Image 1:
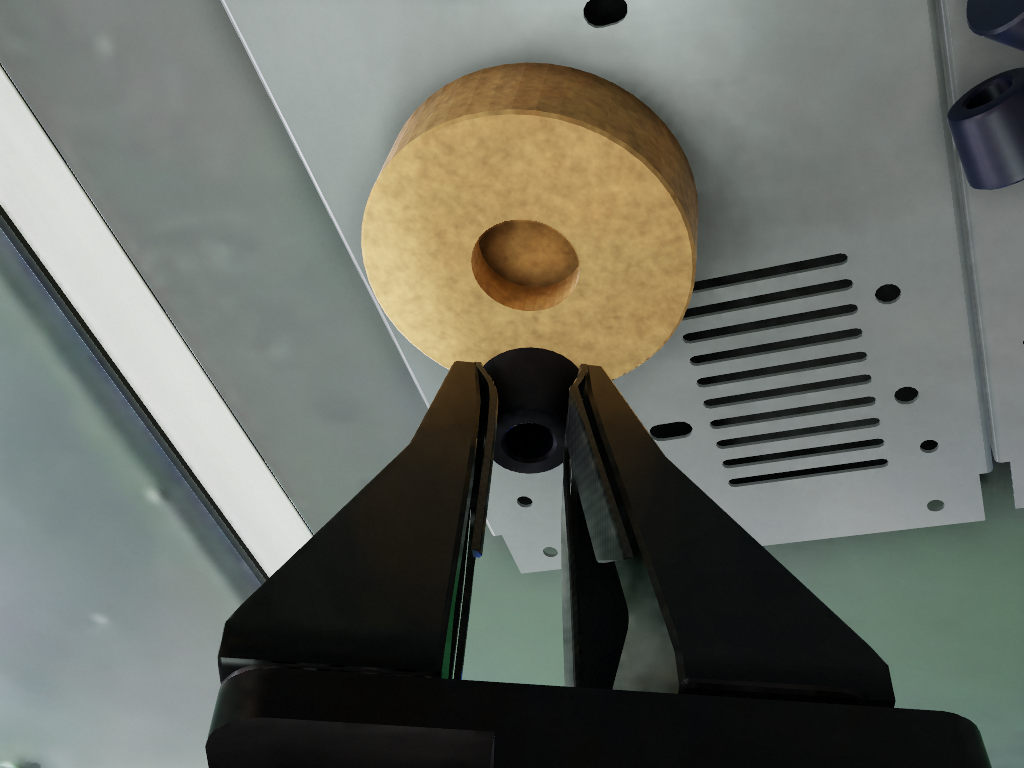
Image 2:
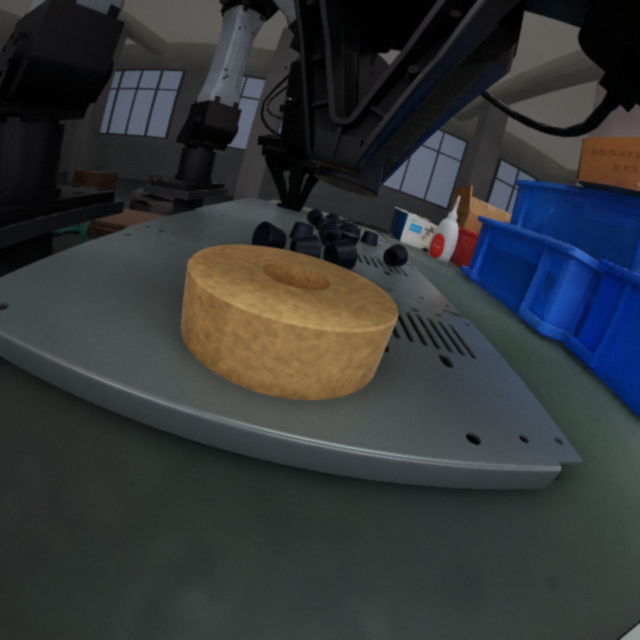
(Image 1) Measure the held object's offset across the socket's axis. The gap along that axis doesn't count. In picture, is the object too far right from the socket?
Yes
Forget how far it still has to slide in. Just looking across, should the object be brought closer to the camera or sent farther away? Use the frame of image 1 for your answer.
closer
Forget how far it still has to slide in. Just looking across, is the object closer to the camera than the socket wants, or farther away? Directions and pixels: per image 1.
farther away
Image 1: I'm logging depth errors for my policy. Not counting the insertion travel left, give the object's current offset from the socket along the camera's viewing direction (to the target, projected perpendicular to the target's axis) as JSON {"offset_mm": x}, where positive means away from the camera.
{"offset_mm": 4}
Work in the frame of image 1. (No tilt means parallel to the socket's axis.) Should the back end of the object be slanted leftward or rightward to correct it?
It should be slanted leftward.
